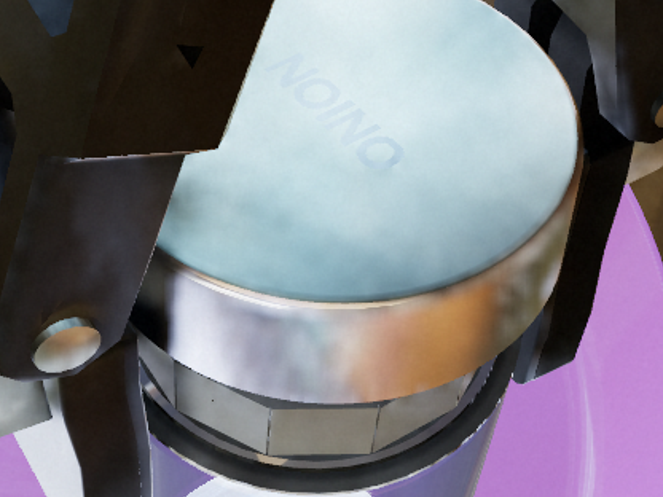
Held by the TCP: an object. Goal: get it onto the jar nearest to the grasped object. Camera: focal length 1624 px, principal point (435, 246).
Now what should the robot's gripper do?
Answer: Swing the object's top 2.4° right and 6.6° to the near side, pivoting on its leading end. Shift the object 1 mm left and 1 mm to the far side. Then slide it straight on.
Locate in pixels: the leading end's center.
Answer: (330, 213)
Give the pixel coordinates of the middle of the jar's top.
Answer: (318, 241)
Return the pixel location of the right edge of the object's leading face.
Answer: (564, 234)
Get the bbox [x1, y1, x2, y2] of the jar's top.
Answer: [121, 92, 509, 410]
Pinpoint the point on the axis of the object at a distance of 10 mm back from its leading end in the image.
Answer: (334, 136)
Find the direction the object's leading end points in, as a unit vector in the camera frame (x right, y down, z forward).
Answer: [-0.09, 0.66, 0.74]
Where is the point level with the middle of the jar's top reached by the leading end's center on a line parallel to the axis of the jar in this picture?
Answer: (325, 253)
